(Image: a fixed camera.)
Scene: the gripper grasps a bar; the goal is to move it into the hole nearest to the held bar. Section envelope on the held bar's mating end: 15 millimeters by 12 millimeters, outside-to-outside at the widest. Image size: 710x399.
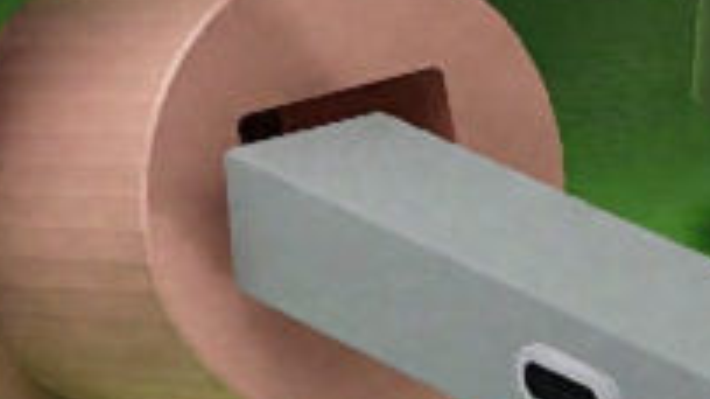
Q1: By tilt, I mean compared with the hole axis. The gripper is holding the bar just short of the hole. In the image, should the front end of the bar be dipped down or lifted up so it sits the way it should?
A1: down
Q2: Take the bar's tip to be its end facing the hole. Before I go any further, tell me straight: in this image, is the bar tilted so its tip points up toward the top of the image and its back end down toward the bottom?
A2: Yes
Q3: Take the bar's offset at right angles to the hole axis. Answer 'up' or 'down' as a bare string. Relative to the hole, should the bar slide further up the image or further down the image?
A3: up
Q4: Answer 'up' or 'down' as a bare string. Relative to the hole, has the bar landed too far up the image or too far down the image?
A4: down
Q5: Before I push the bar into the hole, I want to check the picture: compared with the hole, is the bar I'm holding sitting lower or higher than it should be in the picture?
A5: lower
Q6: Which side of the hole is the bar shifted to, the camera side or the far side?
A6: The camera side, 6.0 mm.
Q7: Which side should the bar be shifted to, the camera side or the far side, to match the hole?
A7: The far side, 6.0 mm.
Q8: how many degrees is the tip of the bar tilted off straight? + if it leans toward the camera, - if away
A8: +2°
